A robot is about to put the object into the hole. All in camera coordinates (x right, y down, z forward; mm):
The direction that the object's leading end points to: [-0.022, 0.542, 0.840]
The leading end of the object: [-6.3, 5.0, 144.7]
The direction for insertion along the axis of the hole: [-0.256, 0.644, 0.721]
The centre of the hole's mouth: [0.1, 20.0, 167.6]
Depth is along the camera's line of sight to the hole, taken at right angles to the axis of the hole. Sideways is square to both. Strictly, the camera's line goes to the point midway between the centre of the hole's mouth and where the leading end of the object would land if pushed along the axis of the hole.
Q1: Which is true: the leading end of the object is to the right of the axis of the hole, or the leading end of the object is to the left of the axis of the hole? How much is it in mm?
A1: 11.3 mm left

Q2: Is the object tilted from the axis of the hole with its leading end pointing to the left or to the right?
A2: right

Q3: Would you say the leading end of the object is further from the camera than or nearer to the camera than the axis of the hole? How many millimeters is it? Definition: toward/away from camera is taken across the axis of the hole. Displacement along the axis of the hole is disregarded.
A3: 7.7 mm nearer

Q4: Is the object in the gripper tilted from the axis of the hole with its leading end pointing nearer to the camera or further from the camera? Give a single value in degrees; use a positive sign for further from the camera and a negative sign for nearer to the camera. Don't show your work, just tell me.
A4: 13
